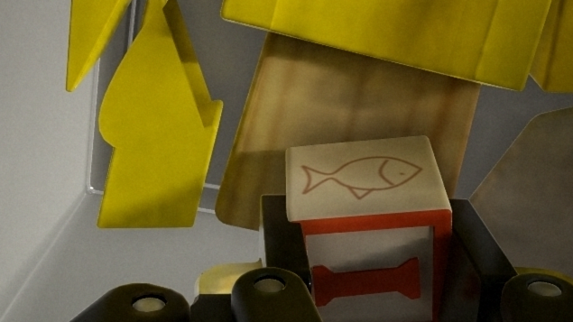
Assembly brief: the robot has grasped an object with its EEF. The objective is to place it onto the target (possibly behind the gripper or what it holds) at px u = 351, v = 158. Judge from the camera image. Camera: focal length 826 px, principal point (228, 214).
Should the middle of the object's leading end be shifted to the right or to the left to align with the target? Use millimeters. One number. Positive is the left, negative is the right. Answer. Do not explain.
+0.2
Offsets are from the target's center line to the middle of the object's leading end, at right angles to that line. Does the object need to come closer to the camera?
Yes.
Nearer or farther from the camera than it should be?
farther
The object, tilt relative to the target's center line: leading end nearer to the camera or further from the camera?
nearer
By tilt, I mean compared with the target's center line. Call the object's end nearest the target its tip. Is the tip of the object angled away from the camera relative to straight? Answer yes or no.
no
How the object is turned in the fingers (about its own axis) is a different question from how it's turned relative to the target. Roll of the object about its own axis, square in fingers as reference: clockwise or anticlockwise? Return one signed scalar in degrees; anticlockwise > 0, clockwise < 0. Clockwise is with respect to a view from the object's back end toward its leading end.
+8
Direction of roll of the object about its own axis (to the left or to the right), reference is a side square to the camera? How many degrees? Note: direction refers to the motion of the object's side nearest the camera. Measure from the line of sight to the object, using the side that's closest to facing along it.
right, 4 degrees
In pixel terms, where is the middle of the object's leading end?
(358, 198)
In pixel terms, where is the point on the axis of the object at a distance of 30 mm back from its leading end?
(370, 279)
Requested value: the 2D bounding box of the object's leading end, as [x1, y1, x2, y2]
[283, 132, 428, 258]
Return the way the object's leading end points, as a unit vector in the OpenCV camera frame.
[0.06, -0.53, 0.84]
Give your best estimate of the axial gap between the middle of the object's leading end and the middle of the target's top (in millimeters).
13.8 mm
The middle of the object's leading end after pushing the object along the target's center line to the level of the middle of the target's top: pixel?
(354, 173)
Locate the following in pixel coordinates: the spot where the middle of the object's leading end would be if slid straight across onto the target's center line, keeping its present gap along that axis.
(355, 182)
